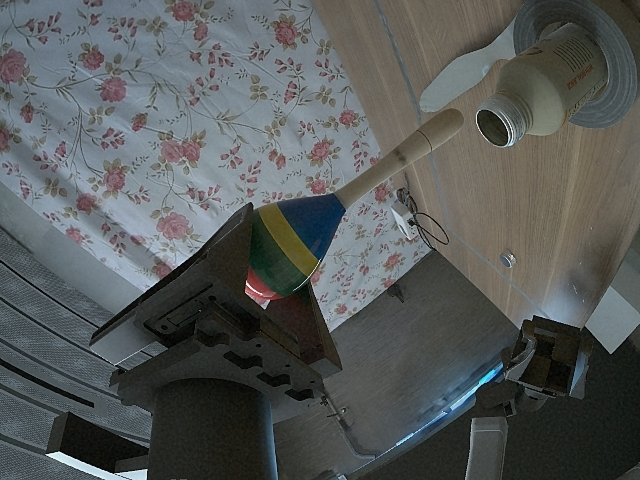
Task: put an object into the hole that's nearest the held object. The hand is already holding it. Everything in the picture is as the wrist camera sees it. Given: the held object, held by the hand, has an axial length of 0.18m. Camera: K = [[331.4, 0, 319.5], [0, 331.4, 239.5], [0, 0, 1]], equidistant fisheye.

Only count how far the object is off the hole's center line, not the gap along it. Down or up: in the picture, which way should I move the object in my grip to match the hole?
down
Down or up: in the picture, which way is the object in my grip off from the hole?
up
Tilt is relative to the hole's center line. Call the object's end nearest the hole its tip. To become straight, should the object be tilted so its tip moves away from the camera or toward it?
It should be tilted so its tip moves away from the camera.
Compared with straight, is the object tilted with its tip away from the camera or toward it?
It's tilted with its tip toward the camera.
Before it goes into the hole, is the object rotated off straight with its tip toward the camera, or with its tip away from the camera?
It's rotated with its tip toward the camera.
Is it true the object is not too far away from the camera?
Yes
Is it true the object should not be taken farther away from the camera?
No
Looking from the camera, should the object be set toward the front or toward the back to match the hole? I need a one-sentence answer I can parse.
It should be set toward the back.
